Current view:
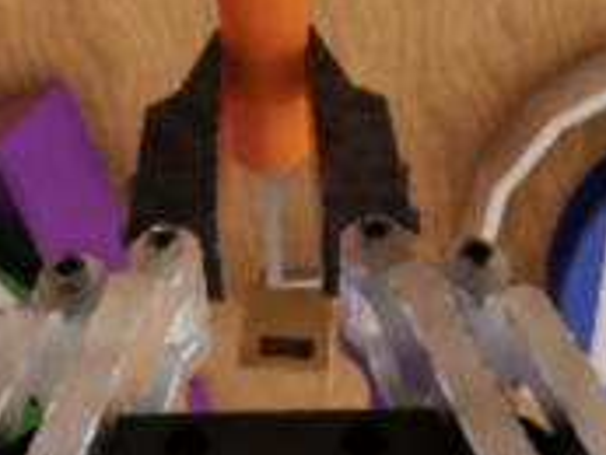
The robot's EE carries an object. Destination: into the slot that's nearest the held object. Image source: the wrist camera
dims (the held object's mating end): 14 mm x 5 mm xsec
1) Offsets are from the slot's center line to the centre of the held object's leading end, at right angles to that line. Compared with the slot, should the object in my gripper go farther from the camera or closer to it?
It should go closer to the camera.

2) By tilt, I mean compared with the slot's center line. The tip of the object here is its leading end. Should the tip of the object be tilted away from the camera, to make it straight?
No

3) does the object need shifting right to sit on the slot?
no

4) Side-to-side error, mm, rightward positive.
2.9 mm

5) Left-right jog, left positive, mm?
2.9 mm

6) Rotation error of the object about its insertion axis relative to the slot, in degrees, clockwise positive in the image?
-8
